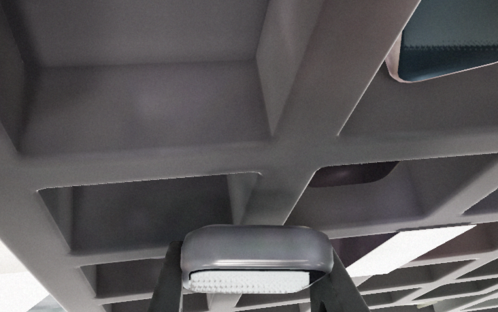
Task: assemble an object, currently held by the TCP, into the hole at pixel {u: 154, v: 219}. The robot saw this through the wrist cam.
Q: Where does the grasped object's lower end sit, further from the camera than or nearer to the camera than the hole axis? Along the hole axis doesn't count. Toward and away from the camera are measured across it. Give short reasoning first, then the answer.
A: Leading end at [250, 240], hole at [154, 219]
Gap along the axis ≈ 17.4 mm
Pushed straight in, it lands at [241, 182]
Its miss has a component of 26.0 px nearer to the camera
Scale that way ≈ 1.22 px/mm
Offset = 26.0 / 1.22 = 21.3 mm
Answer: nearer

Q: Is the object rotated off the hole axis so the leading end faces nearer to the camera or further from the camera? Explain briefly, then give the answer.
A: If it were straight, the object would be seen about 74° from end-on
It's seen about 77° from end-on
Its back end leans 77 - 74 = 3° further from the camera, so its leading end points nearer to the camera
Answer: nearer

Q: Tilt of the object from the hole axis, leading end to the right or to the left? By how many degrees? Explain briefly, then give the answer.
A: Leading end at [250, 240]
10 mm back along its center line: [251, 278]
If it were straight, that would be at [256, 277]
The difference has a component of 5.0 px to the left
At about 3.77 px/mm, that's 5.0 / 3.77 = 1.3 mm
Its back end leans asin(1.3 / 10) = 7° that way, so its leading end points to the right
Answer: 7 degrees right
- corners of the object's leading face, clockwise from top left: [190, 220], [329, 222], [296, 256], [189, 254]
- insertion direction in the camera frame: [-0.14, -0.89, 0.43]
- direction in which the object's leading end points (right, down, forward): [-0.01, -0.93, 0.38]
